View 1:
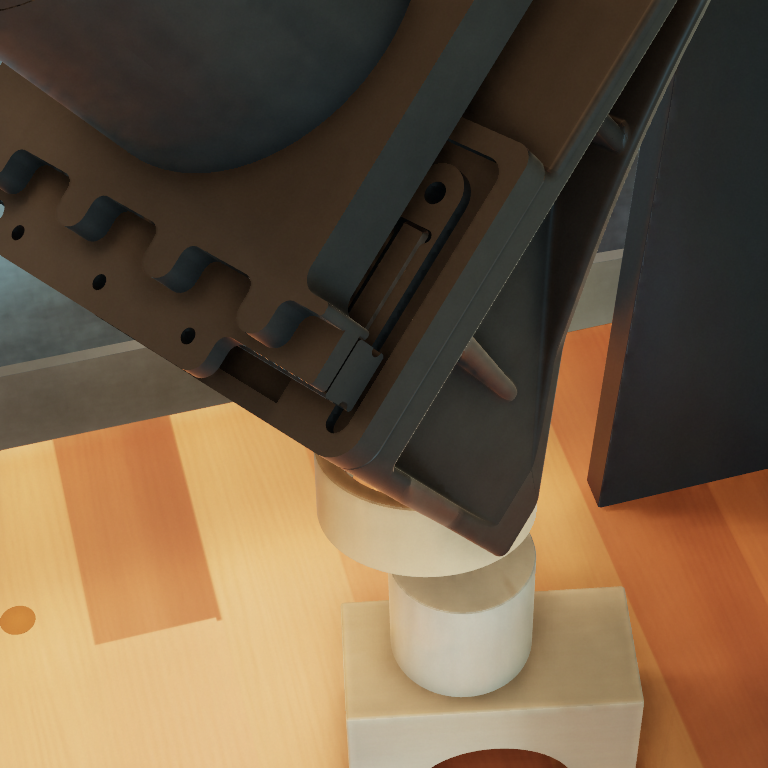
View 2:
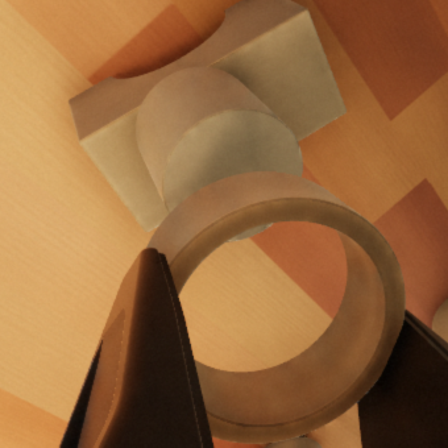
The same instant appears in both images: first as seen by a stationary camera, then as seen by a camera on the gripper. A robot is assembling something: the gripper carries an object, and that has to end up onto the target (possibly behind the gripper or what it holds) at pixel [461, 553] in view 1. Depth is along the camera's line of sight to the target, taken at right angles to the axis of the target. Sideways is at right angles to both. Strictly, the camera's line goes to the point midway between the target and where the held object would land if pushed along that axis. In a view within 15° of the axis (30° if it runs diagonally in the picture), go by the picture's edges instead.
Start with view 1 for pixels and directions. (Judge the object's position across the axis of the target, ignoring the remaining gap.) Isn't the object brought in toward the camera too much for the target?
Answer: Yes

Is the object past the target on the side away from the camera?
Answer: No

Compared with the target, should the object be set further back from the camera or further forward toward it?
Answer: Further back

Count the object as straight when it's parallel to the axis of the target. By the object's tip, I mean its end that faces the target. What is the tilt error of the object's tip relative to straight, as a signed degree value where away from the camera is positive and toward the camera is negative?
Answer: -12°

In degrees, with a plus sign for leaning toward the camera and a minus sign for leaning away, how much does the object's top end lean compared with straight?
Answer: -12°

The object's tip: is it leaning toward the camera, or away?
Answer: toward

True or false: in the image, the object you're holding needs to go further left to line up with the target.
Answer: False

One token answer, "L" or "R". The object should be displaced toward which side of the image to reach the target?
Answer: R

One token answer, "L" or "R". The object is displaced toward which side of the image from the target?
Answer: L
